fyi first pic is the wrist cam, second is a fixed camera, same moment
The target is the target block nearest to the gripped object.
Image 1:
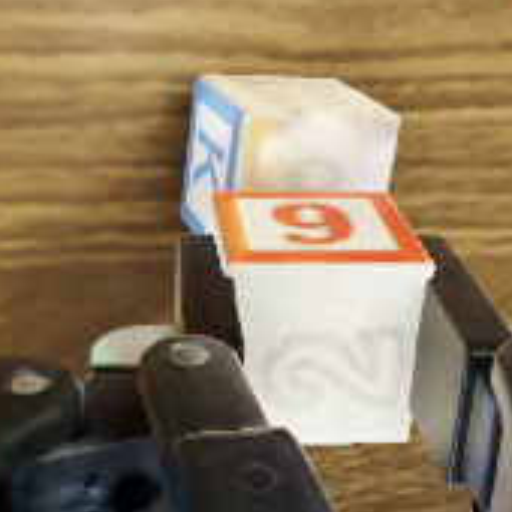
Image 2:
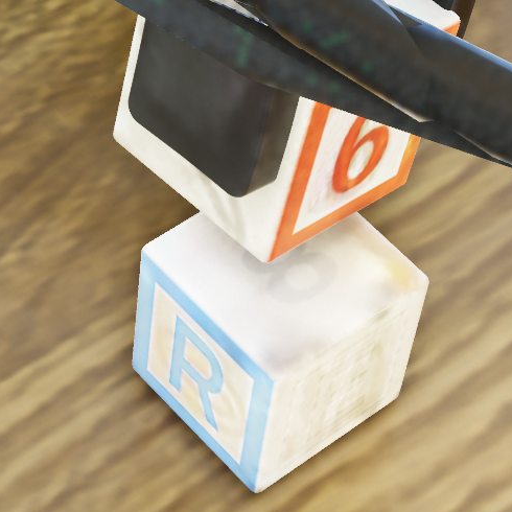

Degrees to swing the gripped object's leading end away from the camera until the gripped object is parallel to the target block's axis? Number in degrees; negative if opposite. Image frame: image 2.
+9
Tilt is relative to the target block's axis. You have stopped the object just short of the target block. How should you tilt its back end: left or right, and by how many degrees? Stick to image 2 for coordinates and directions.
Left, 6°
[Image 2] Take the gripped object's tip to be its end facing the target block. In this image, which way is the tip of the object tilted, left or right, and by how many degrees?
Left, 6 degrees
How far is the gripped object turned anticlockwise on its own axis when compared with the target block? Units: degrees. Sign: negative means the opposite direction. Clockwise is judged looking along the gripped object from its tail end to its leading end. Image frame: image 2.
+4
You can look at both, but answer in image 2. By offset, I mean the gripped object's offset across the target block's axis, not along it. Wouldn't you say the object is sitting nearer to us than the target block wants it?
No
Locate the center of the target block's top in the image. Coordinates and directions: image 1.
[311, 195]
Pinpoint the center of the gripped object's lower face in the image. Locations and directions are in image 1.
[289, 273]
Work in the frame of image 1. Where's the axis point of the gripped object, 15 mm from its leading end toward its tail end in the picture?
[303, 313]
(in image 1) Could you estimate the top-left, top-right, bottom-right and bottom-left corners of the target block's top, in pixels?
[241, 110], [404, 114], [375, 271], [221, 273]
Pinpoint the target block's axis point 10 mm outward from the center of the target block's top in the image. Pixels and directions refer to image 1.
[333, 215]
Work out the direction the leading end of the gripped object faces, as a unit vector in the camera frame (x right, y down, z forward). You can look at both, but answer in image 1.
[-0.03, -0.43, 0.90]
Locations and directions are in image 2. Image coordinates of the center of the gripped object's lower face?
[259, 162]
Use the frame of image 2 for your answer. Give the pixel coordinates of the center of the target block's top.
[286, 261]
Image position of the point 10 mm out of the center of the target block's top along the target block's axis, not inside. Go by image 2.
[293, 214]
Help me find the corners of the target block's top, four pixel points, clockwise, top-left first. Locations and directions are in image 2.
[137, 245], [295, 149], [434, 277], [276, 383]
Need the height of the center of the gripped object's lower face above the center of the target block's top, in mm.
6.5
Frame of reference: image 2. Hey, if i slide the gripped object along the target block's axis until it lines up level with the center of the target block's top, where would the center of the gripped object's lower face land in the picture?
[256, 193]
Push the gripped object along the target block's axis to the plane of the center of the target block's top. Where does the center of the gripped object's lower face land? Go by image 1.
[277, 258]
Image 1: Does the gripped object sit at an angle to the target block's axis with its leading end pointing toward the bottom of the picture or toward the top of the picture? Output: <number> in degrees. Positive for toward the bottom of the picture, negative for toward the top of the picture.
-1
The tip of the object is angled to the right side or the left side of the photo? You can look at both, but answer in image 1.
It is angled to the right side.
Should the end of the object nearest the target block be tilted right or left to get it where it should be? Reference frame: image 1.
left
